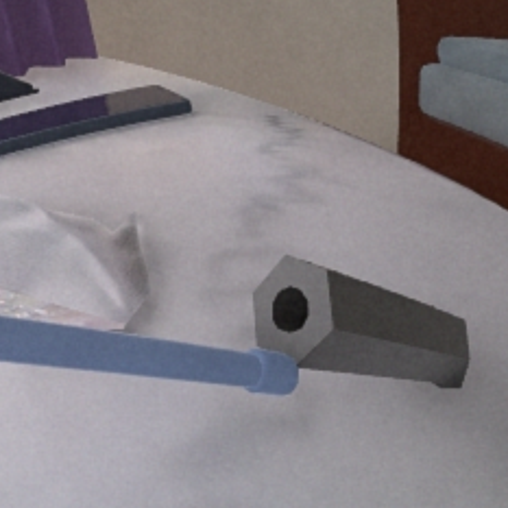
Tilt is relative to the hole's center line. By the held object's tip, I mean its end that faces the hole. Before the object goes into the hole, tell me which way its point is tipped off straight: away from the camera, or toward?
Toward
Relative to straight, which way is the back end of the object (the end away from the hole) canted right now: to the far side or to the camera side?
Far side
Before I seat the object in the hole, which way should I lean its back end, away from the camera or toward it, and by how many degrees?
Toward the camera, by 4.8 degrees.
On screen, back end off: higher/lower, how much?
Higher, 2.6°
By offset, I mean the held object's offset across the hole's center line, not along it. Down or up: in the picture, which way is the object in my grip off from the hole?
down
